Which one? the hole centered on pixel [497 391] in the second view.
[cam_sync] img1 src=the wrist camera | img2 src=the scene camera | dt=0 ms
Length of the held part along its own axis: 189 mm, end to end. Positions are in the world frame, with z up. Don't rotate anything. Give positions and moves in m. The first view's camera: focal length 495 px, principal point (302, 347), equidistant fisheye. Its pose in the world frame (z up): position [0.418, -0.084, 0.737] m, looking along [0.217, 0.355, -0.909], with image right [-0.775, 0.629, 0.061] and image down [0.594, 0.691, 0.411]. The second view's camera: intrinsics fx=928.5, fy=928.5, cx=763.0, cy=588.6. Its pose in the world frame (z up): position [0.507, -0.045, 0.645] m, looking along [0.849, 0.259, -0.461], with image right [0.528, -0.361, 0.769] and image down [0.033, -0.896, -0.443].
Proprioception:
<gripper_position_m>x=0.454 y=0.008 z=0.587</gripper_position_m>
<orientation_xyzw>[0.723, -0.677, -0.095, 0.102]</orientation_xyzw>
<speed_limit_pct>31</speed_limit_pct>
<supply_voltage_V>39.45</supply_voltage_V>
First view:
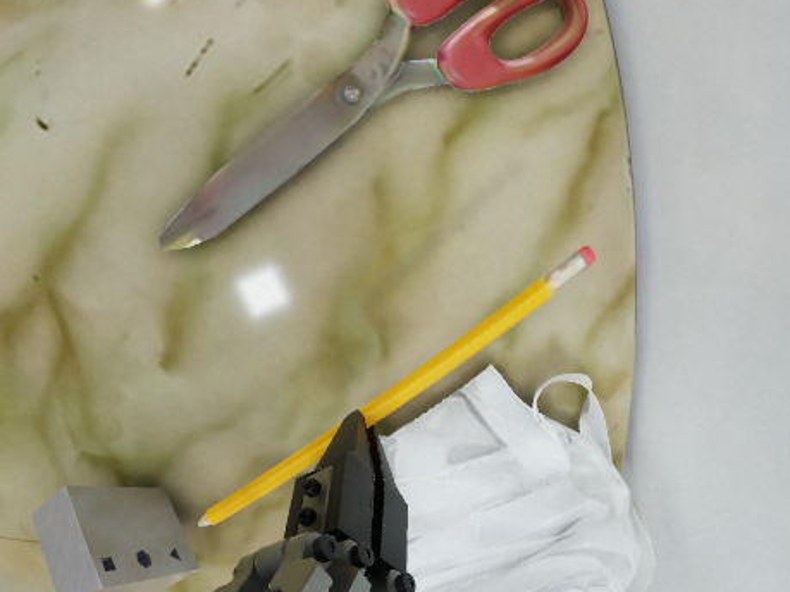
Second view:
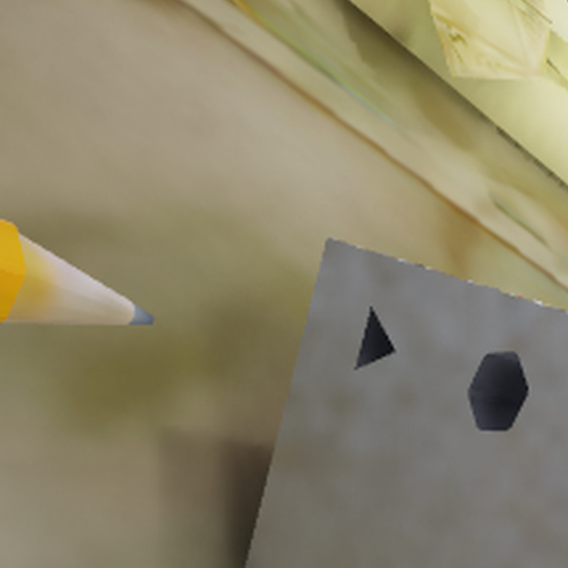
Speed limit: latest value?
31%
